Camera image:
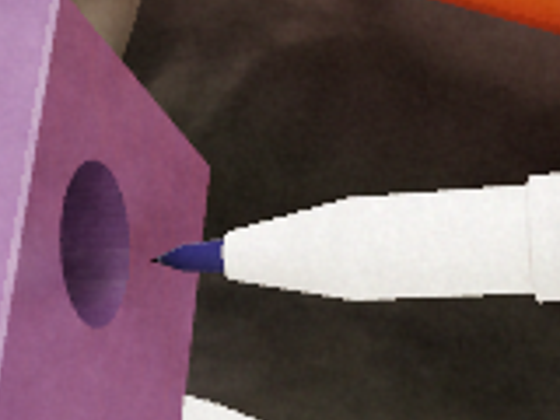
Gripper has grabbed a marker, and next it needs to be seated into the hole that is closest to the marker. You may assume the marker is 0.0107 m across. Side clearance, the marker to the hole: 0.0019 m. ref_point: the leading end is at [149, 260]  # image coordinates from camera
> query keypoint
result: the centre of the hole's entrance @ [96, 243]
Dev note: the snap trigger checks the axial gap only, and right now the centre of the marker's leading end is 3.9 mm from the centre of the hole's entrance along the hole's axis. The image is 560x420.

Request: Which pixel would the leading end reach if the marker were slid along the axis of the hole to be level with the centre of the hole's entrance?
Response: [108, 262]
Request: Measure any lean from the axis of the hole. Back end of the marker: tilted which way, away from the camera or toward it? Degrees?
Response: Away from the camera, 6°
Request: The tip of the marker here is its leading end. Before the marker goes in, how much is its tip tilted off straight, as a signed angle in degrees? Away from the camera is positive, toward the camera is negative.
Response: -6°
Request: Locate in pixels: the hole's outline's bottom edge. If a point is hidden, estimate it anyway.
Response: [99, 328]
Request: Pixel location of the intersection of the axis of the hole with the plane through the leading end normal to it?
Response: [138, 241]
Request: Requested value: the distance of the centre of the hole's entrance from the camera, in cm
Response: 15.4 cm
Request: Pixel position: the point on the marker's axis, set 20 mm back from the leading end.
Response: [376, 247]
